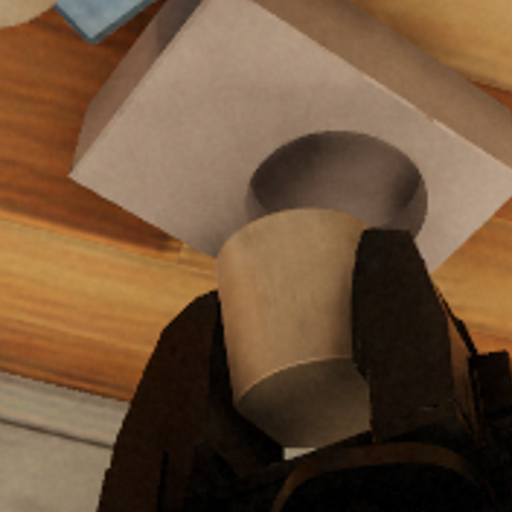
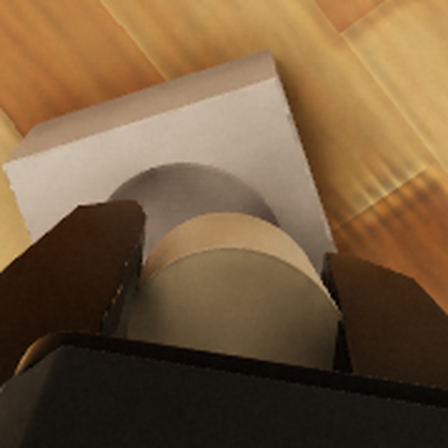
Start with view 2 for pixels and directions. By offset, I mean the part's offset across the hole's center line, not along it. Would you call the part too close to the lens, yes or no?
No
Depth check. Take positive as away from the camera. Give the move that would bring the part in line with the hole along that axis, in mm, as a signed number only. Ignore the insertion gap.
-1.8
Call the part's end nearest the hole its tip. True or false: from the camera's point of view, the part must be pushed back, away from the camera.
False
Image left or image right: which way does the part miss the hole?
Image right
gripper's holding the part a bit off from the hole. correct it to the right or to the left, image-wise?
to the left
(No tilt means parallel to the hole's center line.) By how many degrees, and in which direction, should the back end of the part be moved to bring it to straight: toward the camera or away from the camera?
15°, away from the camera
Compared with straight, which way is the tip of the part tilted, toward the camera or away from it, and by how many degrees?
Away from the camera, 15°
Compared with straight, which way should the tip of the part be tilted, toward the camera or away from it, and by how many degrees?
Toward the camera, 15°
